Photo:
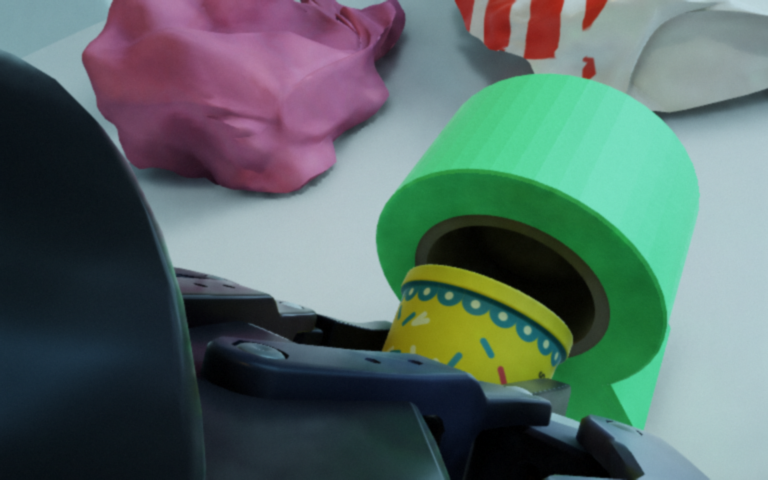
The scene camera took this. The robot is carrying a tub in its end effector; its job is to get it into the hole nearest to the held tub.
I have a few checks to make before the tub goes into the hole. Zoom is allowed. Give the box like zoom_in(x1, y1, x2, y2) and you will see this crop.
zoom_in(360, 80, 660, 380)
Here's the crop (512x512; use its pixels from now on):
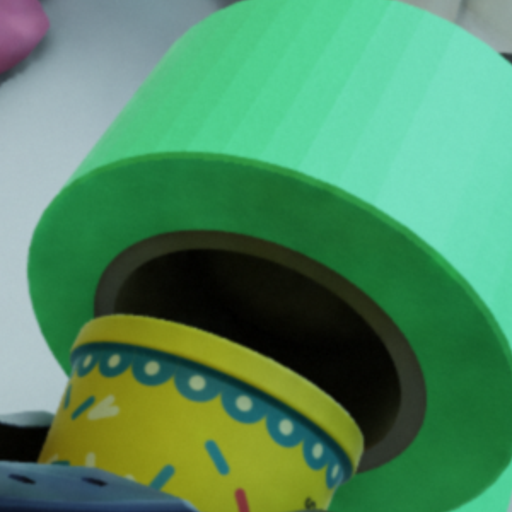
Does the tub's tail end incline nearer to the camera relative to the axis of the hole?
no
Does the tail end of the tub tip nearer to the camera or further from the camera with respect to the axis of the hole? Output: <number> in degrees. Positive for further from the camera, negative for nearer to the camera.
18
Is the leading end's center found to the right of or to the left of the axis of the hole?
left
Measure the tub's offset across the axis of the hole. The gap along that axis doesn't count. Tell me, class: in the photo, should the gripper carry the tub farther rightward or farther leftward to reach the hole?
It should carry it farther rightward.
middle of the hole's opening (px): (248, 362)
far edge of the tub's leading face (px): (195, 427)
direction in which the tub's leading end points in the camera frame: [0.43, -0.84, 0.34]
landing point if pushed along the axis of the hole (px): (236, 353)
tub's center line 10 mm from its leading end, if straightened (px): (191, 438)
